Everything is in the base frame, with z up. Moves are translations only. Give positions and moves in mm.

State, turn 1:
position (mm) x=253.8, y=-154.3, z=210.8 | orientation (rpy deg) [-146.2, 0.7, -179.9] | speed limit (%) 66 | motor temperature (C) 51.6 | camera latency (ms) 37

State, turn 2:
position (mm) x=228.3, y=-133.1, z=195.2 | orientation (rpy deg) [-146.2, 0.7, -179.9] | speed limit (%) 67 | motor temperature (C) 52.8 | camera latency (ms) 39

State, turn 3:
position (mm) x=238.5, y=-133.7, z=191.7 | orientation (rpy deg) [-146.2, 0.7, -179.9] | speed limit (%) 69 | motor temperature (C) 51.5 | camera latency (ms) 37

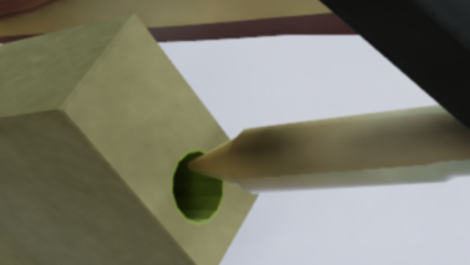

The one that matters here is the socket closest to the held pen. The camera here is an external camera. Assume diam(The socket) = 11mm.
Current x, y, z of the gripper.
x=238.5, y=-133.7, z=191.7
